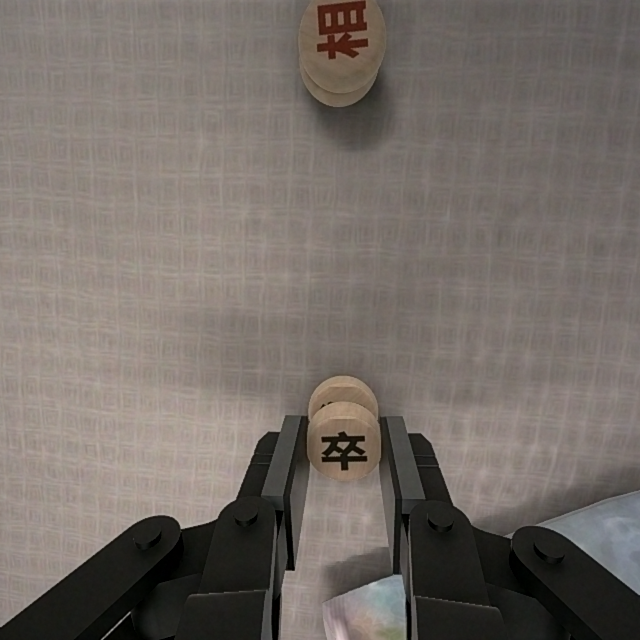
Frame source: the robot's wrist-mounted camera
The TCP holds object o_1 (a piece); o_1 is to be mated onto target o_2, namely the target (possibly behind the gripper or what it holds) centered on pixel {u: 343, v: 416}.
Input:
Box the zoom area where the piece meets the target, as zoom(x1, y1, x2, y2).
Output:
zoom(300, 340, 440, 480)
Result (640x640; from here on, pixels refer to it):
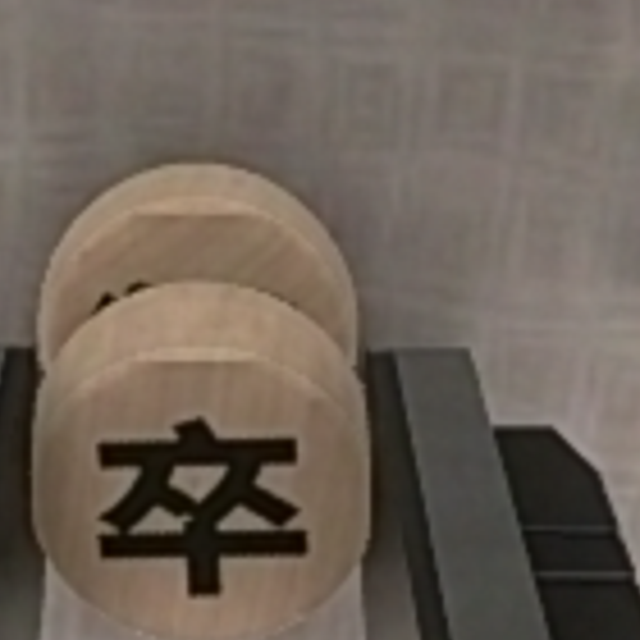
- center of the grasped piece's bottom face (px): (201, 417)
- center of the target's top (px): (196, 351)
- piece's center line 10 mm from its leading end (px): (200, 502)
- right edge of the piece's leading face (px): (364, 424)
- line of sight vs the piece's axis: 33°
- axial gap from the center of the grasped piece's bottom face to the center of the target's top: 4.4 mm
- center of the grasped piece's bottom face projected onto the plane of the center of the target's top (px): (202, 391)
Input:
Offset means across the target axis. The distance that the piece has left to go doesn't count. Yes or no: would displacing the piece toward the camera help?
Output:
Yes
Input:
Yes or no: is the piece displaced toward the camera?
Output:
No
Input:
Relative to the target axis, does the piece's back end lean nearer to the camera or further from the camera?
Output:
further
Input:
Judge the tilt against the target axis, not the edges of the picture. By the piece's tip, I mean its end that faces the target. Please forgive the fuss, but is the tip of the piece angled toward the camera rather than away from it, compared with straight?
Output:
Yes
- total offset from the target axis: 3.2 mm
